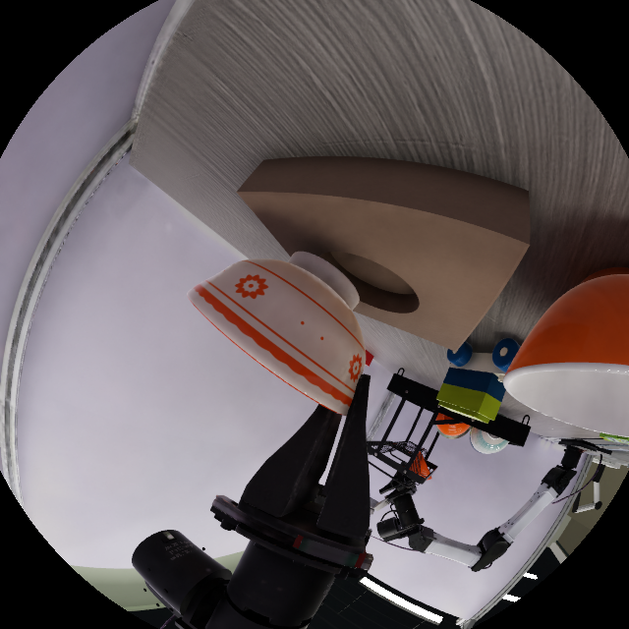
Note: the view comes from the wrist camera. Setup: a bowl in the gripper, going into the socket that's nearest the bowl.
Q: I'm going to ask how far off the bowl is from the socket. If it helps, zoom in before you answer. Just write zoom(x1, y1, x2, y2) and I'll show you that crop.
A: zoom(150, 70, 480, 400)
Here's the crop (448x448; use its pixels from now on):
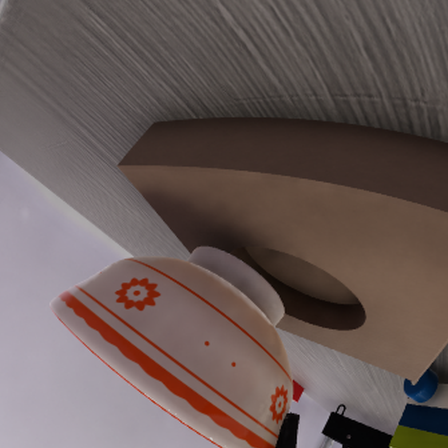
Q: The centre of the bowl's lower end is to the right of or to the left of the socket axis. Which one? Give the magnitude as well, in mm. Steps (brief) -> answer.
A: Leading end at (238, 283), socket at (294, 293)
Gap along the axis ≈ 9.4 mm
Pushed straight in, it lands at (247, 266)
Its miss has a component of 53.9 px to the left
Scale that way ≈ 2.14 px/mm
Offset = 53.9 / 2.14 = 25.2 mm
Final answer: left, 25.2 mm
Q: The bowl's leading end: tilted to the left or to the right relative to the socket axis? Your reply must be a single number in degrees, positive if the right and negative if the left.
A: 8
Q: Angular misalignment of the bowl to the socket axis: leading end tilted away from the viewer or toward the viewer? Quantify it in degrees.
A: away, 2°
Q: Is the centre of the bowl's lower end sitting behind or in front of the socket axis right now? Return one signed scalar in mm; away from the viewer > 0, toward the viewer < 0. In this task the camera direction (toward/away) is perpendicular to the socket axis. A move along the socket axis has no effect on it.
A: -3.1
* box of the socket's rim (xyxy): [227, 246, 366, 330]
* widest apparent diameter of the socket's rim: 151 px
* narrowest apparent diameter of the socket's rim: 56 px
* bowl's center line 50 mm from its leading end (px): (171, 371)
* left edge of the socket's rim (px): (227, 259)
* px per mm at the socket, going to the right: 2.1
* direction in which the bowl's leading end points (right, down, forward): [0.58, -0.79, 0.19]
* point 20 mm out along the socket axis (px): (276, 329)
